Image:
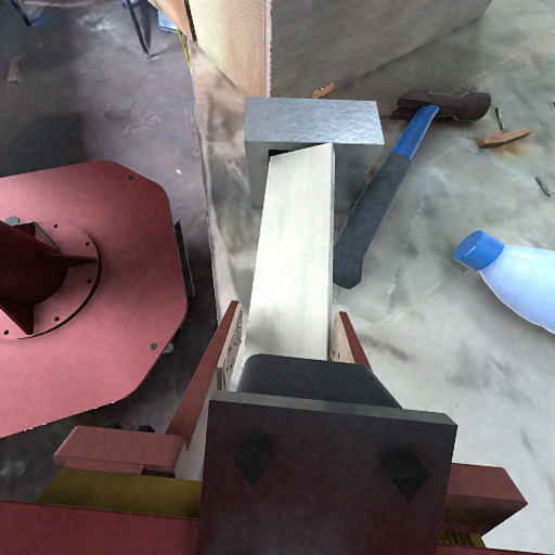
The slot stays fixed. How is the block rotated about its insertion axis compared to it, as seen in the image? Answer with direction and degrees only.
counterclockwise 23 degrees
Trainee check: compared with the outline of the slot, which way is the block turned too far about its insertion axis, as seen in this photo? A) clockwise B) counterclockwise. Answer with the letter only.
B
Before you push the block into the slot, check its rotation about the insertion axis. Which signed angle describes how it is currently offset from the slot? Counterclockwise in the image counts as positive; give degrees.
+23°
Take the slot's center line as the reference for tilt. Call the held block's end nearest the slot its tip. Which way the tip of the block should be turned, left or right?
It should be turned to the left.
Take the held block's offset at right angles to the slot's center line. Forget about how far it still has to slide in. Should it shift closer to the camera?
No
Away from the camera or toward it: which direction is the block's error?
Toward the camera.
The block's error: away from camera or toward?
Toward the camera.
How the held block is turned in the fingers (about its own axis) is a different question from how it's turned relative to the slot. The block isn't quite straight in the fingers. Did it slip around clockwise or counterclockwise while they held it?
It slipped around counterclockwise, 23 degrees.
